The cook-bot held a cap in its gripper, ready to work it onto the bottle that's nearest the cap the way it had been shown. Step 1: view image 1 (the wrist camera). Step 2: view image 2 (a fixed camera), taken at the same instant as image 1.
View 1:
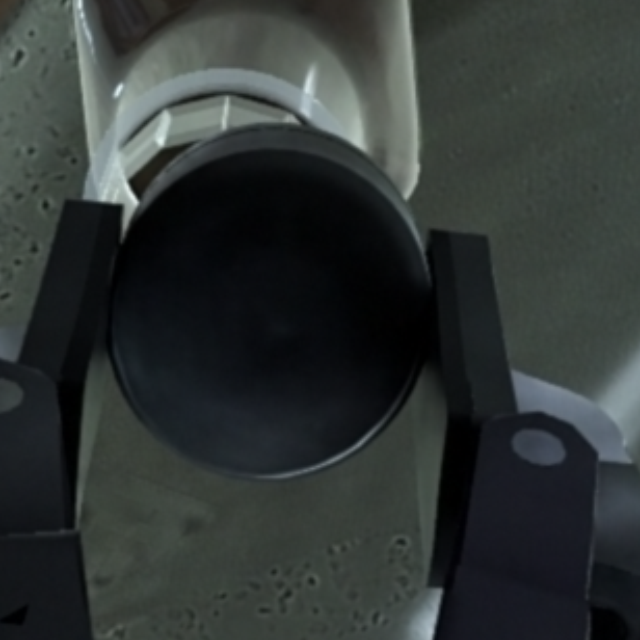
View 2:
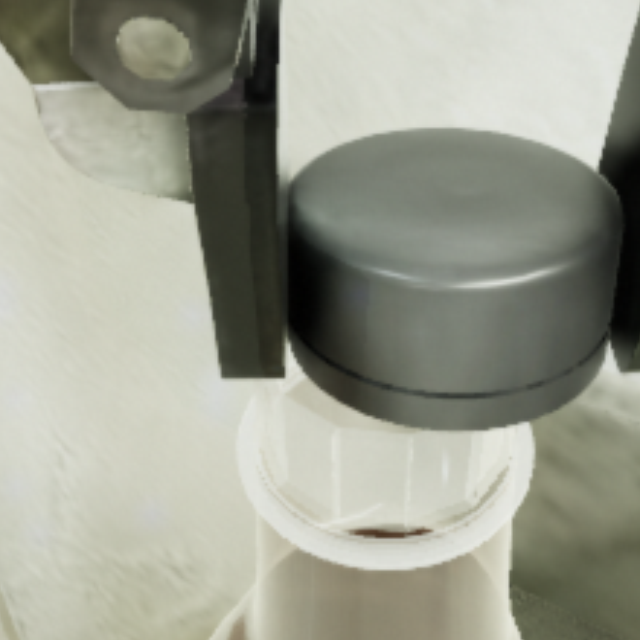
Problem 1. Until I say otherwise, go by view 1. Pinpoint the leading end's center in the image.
x=271, y=276
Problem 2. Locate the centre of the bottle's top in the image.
x=219, y=252
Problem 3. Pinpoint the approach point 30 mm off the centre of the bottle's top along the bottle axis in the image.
x=205, y=352
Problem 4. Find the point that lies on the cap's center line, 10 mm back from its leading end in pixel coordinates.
x=271, y=299
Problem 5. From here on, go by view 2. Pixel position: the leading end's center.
x=446, y=322
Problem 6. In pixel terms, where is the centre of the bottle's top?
x=389, y=339
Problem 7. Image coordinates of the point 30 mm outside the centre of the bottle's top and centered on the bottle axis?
x=396, y=117
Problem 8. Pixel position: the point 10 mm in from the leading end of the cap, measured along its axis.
x=451, y=250
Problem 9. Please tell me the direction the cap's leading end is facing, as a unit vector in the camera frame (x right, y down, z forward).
[-0.03, 0.90, 0.44]
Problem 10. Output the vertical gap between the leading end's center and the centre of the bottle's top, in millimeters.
3.3
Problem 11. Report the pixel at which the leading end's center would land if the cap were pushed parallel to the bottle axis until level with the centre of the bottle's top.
x=444, y=343
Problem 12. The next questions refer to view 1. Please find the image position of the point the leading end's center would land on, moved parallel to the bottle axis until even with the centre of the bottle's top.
x=271, y=266
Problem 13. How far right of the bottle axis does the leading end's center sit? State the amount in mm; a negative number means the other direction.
6.7
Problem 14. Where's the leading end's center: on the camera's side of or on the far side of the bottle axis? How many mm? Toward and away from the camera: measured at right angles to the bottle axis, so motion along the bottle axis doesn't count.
1.2 mm to the far side
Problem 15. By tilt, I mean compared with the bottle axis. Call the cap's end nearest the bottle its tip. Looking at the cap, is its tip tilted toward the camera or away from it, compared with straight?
away
